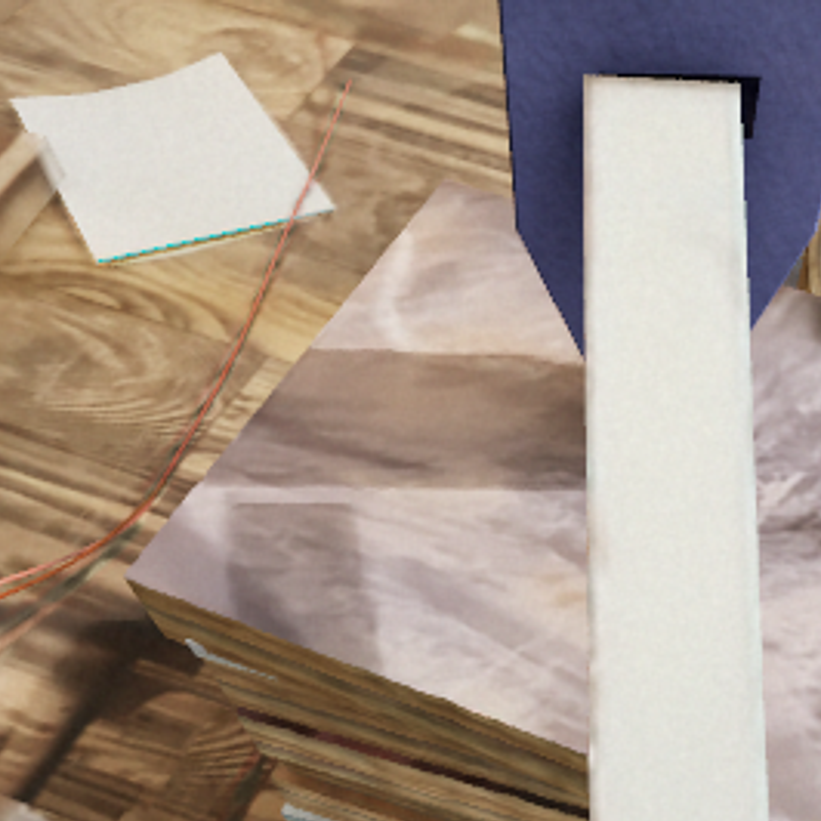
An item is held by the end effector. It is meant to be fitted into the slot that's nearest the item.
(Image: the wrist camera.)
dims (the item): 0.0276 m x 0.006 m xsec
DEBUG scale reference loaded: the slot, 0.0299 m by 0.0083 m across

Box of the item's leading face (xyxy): [582, 74, 739, 126]
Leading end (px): (660, 101)
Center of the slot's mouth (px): (678, 107)

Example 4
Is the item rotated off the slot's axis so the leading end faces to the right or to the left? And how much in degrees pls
Right, 7°

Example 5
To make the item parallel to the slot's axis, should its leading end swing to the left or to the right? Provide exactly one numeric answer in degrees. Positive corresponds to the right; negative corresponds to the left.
-7

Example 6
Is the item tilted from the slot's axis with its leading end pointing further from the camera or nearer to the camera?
Nearer

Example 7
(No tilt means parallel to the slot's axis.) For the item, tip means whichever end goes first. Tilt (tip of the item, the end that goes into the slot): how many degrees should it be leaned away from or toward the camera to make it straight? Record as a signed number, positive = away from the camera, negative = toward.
9°
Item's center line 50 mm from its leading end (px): (666, 347)
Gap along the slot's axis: 7.2 mm
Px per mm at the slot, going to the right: 5.7
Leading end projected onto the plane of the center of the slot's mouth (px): (656, 77)
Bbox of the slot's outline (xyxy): [598, 72, 761, 139]
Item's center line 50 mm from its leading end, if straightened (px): (691, 286)

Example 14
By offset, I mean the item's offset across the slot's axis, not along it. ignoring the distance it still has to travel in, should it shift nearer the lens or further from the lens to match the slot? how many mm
further from the lens, 5.0 mm
